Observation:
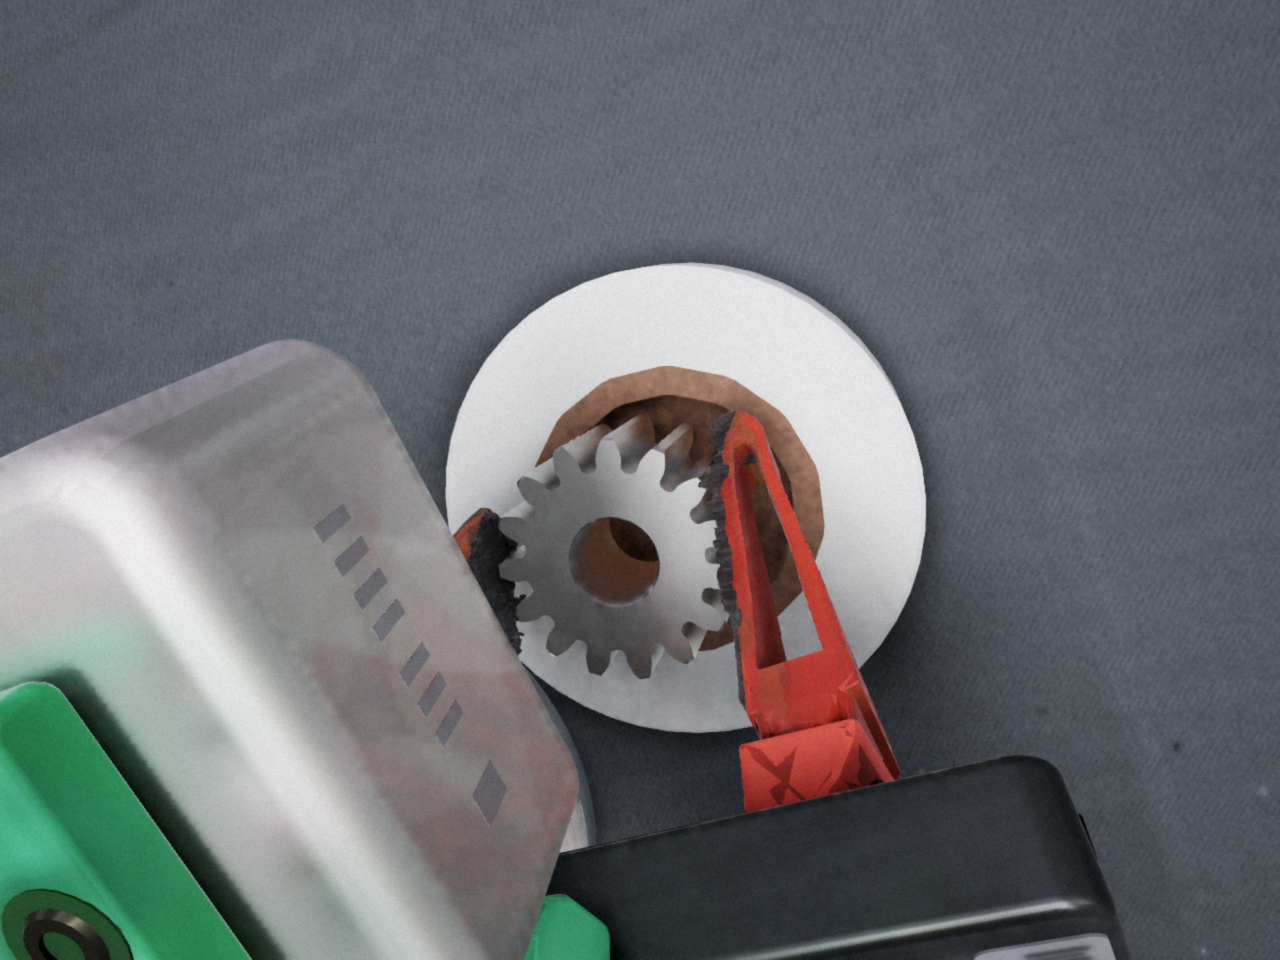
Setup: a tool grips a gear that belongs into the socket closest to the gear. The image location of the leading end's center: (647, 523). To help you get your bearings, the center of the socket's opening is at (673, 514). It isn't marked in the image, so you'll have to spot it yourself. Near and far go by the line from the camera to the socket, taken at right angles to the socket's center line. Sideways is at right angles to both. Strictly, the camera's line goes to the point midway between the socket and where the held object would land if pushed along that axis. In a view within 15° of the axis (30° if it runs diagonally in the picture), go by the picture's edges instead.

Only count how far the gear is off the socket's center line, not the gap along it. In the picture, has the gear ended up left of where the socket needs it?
Yes
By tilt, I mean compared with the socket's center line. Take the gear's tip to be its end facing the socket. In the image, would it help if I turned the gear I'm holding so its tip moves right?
No
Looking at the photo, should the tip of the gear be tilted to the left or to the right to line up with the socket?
To the left.
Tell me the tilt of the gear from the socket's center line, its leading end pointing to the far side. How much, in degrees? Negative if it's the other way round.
0.6
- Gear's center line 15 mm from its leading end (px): (628, 545)
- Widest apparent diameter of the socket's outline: 241 px
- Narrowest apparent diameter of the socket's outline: 226 px
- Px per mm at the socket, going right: 5.0
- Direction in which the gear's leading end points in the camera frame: [0.23, -0.22, 0.95]
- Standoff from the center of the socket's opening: 6.8 mm
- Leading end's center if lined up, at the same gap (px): (667, 524)
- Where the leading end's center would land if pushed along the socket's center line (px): (654, 513)
